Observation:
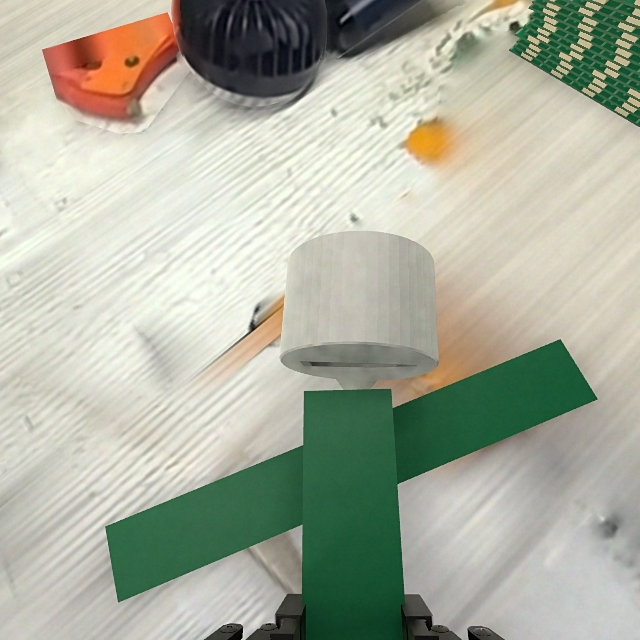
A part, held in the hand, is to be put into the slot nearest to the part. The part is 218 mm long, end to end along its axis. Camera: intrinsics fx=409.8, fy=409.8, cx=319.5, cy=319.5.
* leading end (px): (347, 389)
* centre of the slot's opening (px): (357, 365)
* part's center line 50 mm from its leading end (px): (351, 549)
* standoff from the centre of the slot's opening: 7.5 mm
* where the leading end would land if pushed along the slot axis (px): (348, 369)

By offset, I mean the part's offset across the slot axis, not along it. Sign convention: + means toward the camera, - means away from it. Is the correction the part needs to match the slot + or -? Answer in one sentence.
The correction is +.

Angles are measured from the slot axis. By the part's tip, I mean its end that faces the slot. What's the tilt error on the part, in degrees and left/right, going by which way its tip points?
3° left

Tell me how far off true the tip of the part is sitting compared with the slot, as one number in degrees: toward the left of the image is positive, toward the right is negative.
3°
